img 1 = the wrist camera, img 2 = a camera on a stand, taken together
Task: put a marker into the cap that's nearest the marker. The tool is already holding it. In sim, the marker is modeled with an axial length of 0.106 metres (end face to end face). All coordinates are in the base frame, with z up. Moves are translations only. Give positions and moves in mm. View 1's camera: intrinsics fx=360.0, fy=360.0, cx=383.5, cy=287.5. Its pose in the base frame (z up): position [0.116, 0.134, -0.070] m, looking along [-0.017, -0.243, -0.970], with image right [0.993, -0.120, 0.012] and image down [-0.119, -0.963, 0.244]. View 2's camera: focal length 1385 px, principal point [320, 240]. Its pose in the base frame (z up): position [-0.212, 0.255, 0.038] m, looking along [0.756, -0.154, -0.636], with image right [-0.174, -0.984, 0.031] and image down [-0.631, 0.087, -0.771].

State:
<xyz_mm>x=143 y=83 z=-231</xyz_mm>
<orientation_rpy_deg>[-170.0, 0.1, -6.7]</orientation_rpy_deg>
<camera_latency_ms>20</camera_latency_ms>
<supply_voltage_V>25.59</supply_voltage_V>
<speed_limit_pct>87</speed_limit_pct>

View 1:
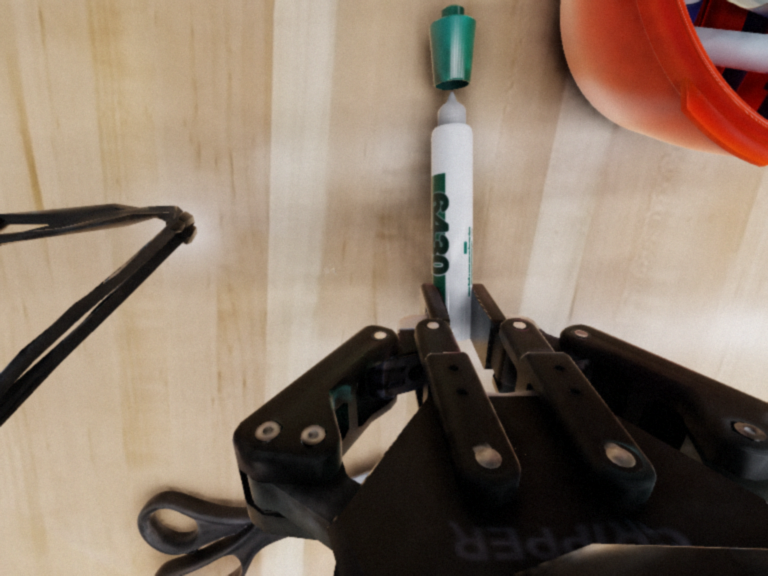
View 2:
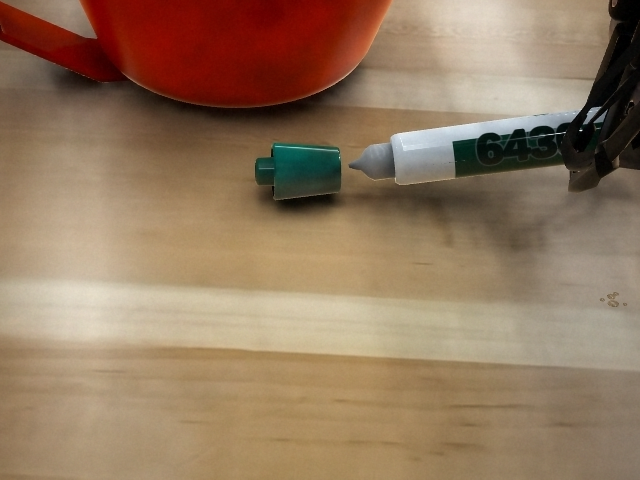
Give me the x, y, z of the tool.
x=143 y=83 z=-231
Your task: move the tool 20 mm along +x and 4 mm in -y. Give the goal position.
x=163 y=79 z=-231
